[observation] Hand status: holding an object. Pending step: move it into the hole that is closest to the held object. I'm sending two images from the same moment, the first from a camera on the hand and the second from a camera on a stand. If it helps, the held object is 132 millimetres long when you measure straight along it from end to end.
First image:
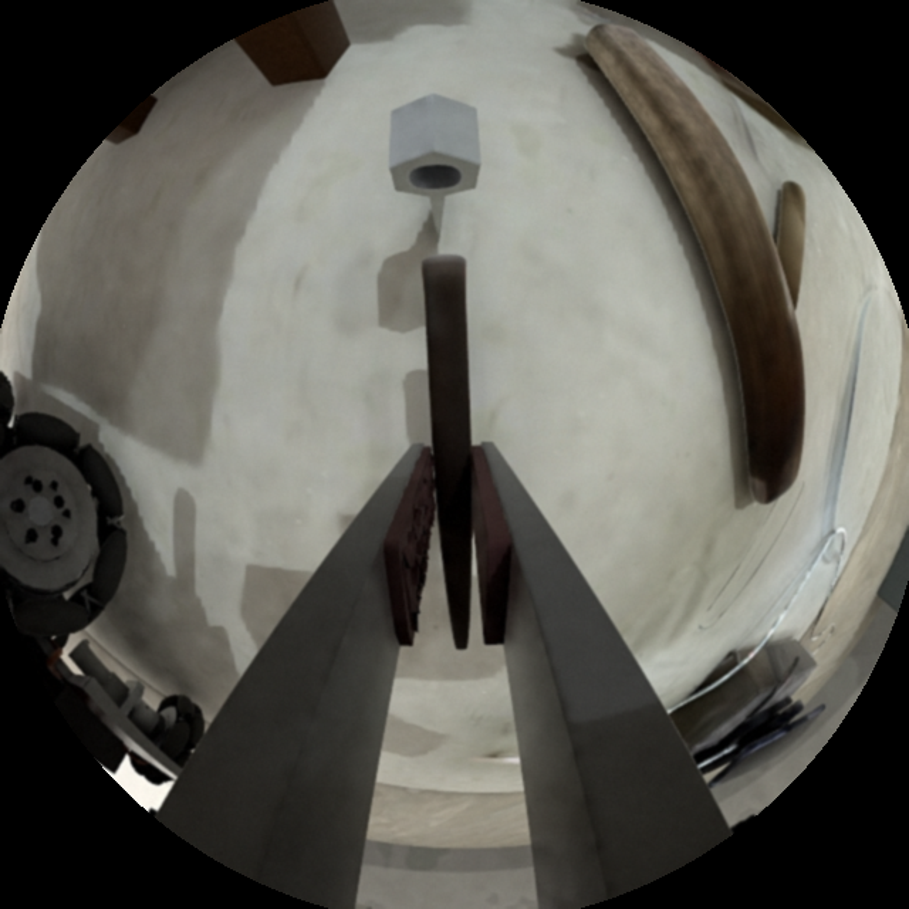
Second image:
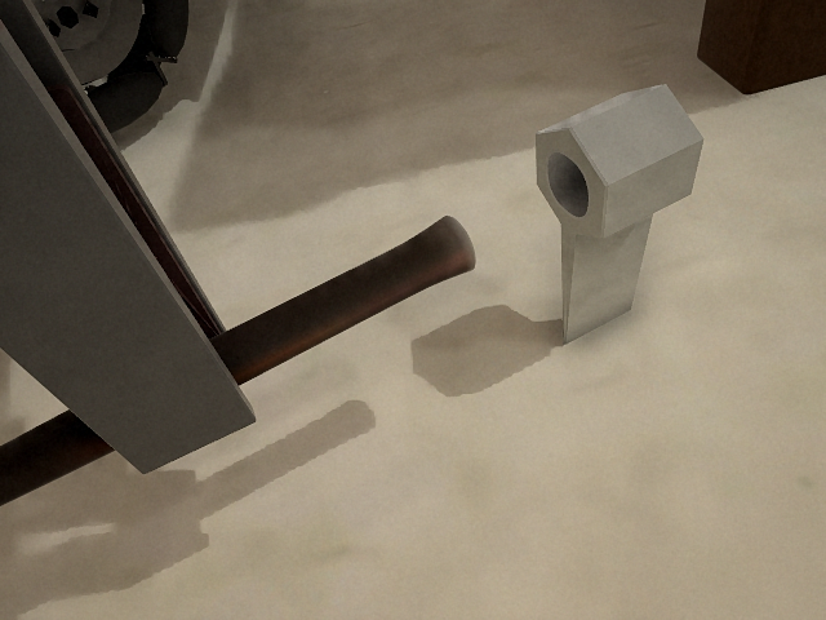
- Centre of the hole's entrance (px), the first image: (435, 177)
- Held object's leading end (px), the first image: (443, 258)
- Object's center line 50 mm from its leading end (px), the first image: (452, 448)
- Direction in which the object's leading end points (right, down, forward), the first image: [-0.04, -0.95, -0.31]
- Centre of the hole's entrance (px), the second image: (567, 185)
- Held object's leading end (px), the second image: (464, 240)
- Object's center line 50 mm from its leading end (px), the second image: (229, 359)
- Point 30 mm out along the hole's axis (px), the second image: (439, 246)
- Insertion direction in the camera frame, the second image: [0.88, -0.44, 0.16]
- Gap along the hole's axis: 25.2 mm
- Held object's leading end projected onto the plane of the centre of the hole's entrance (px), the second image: (572, 188)
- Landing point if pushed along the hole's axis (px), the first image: (441, 177)
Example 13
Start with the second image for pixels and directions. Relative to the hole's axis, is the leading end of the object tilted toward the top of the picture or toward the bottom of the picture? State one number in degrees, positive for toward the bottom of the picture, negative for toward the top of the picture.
-1.3
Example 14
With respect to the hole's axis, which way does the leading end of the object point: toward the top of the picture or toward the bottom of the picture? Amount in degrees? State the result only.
Up, 1.3°
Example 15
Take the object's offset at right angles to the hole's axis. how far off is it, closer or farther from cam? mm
closer, 1.2 mm
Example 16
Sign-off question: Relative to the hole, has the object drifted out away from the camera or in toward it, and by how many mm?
In toward the camera, 1.2 mm
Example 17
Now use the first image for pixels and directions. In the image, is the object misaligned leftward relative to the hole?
No
